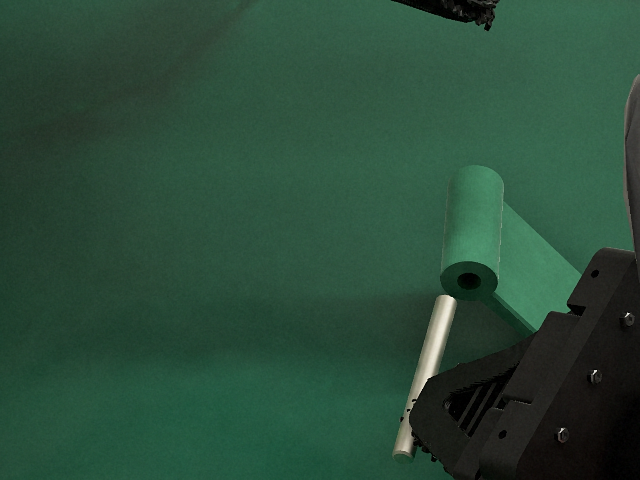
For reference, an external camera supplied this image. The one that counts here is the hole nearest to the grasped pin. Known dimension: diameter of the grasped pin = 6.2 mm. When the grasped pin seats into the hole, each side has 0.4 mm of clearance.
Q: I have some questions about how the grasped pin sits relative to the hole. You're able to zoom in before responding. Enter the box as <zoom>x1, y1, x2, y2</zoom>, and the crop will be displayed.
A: <zoom>400, 270, 530, 400</zoom>
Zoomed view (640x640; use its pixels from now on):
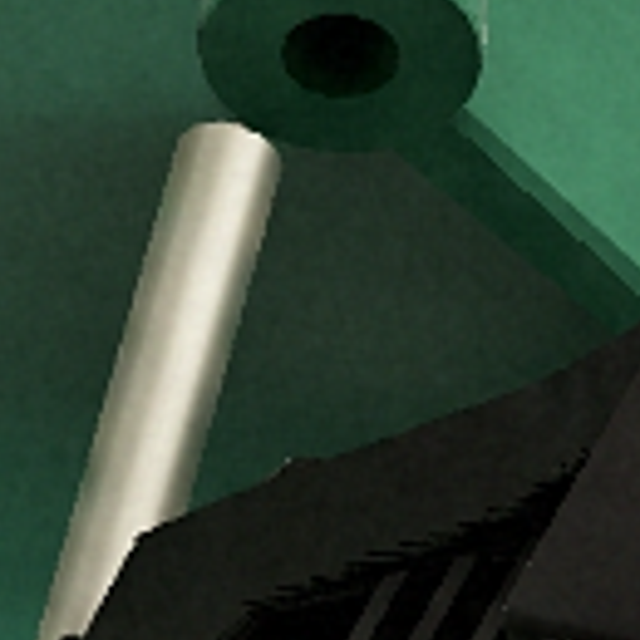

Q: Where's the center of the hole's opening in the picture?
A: [340, 55]

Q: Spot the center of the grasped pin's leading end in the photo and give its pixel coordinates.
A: [231, 149]

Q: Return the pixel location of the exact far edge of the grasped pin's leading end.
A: [230, 182]

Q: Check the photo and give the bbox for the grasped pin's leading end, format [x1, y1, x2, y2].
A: [179, 115, 284, 183]

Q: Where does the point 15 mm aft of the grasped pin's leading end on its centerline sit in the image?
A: [173, 355]

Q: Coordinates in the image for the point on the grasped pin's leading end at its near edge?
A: [232, 116]

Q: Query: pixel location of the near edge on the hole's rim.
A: [343, 13]

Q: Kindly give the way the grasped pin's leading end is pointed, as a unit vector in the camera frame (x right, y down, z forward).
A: [0.25, -0.76, 0.60]

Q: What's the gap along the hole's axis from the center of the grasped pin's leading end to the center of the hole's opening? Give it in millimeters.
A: 6 mm

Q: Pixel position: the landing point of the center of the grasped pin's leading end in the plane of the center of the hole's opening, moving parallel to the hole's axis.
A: [237, 70]

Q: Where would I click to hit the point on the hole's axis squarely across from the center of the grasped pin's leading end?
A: [335, 134]

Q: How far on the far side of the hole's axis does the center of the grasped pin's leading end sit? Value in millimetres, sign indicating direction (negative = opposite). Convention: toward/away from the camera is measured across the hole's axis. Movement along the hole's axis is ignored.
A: +2

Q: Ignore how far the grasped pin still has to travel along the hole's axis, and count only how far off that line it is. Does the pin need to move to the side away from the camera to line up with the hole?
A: No

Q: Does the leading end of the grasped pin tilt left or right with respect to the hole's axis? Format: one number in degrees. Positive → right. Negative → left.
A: +9

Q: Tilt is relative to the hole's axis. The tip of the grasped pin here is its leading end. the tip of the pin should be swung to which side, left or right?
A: left

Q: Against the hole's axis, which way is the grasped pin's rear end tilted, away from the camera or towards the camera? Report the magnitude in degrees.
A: 7° away
